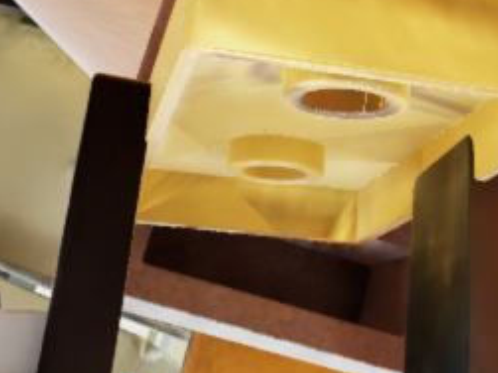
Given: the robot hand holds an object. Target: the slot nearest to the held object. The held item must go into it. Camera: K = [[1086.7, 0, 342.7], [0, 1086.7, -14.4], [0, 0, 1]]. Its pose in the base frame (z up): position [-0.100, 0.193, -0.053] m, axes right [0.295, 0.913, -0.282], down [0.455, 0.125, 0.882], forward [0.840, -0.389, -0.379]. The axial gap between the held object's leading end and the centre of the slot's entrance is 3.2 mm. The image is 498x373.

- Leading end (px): (244, 203)
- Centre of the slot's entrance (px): (286, 257)
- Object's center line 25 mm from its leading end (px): (274, 172)
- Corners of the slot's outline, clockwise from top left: (168, 176), (422, 252), (404, 338), (141, 262)
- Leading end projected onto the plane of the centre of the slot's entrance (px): (240, 206)
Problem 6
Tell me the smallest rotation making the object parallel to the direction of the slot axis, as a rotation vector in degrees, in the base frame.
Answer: [1, 2, -1]
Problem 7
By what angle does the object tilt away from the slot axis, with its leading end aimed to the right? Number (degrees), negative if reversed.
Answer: 0
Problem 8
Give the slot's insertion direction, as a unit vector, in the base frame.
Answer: [0.84, -0.55, 0.00]
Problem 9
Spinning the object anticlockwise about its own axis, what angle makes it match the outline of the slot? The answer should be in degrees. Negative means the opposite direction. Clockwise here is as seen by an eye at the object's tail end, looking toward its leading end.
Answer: -10
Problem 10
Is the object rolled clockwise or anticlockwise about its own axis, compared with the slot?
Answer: Anticlockwise
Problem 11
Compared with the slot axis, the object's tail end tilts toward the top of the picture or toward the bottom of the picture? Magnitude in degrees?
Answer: Up, 3 degrees
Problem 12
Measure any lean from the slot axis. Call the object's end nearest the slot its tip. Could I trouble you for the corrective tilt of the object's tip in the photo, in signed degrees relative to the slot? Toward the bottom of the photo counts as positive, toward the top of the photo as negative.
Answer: -3°
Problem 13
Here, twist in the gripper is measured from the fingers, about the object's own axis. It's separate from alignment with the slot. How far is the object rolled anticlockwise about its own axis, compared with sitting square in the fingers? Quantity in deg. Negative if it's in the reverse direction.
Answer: 2
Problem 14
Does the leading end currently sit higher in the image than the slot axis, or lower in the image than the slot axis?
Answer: Higher
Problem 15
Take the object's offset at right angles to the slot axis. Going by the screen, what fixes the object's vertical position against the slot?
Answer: Bring it lower
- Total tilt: 3 degrees
